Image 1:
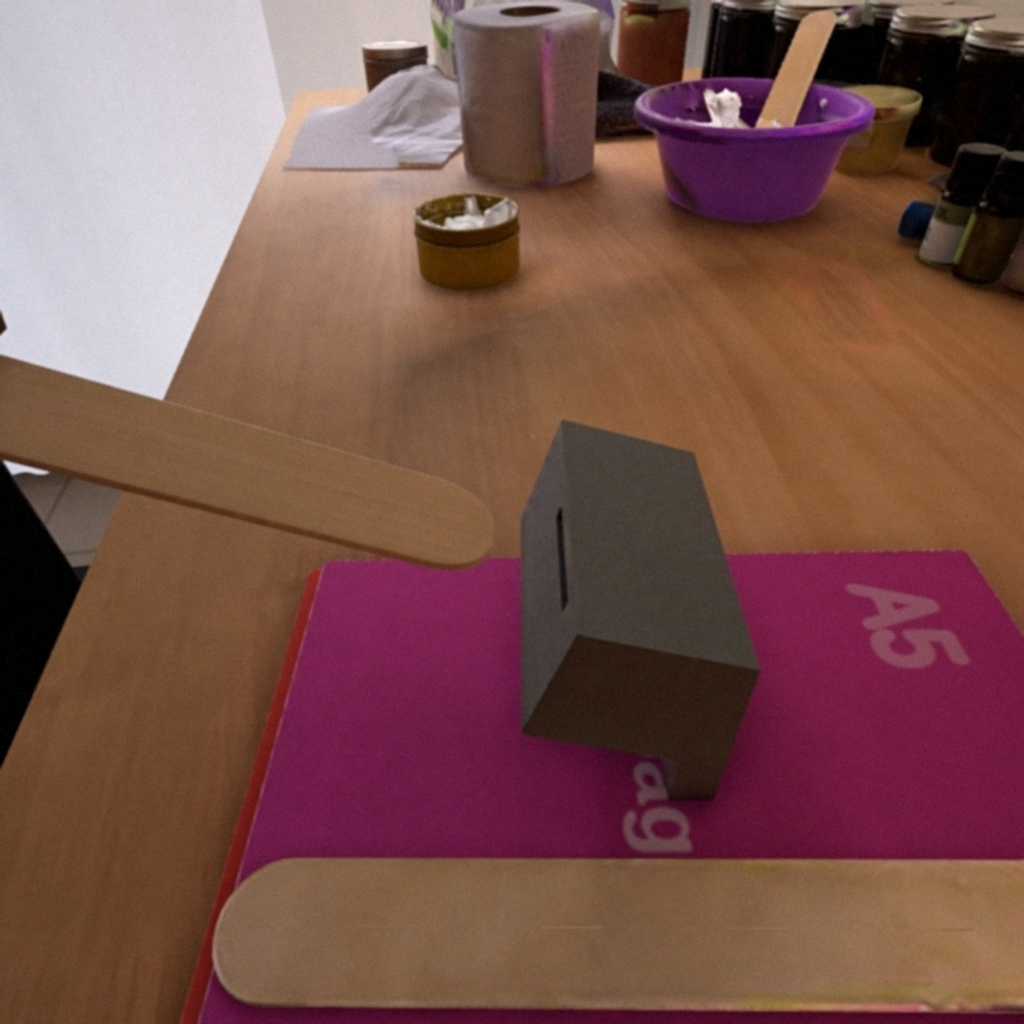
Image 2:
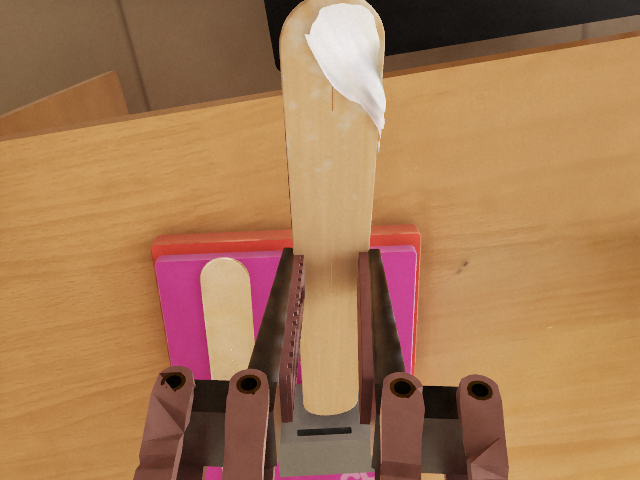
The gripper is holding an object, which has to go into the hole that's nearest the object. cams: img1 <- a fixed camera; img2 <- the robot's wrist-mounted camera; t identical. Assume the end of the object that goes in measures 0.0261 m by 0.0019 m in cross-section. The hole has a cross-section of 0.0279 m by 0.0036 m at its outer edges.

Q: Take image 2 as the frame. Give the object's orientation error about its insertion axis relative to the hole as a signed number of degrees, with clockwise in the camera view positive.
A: -2°

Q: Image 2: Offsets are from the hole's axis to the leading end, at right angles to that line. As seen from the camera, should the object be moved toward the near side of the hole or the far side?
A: near

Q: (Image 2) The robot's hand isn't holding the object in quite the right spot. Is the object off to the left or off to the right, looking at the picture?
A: It's off to the right.

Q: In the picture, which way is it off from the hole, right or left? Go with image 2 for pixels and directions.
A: right

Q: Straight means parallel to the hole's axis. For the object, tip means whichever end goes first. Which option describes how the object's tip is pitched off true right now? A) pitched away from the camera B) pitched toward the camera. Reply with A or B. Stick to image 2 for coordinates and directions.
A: A

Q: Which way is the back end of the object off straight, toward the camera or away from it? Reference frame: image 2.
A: Toward the camera, by 4°.

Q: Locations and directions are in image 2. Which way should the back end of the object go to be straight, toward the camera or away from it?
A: Away from the camera, by 4°.

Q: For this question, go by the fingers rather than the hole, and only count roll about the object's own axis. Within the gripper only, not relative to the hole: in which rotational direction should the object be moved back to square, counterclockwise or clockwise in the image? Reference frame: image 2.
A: Clockwise
